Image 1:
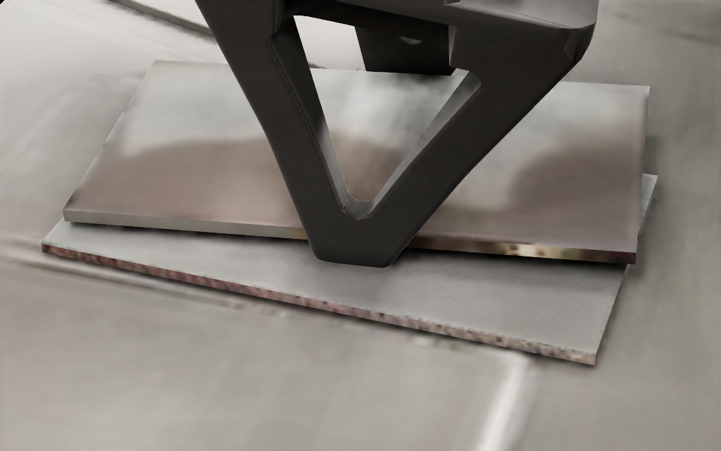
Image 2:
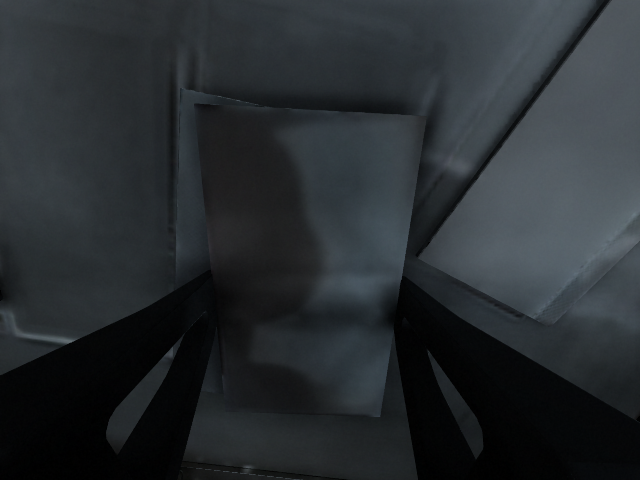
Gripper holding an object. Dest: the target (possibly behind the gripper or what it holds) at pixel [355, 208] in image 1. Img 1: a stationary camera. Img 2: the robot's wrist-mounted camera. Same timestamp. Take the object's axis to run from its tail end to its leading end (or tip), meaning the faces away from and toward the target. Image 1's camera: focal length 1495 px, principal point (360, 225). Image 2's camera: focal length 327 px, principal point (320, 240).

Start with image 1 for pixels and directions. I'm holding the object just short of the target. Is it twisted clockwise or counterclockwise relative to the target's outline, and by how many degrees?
Counterclockwise, 9 degrees.
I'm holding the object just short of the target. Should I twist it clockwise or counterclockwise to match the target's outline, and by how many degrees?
Clockwise, 9 degrees.
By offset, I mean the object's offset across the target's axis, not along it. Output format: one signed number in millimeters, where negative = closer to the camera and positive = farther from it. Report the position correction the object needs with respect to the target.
-15.4
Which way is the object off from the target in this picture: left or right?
right
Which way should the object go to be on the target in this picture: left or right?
left
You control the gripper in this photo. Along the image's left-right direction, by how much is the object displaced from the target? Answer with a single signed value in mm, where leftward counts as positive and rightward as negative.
-3.5 mm
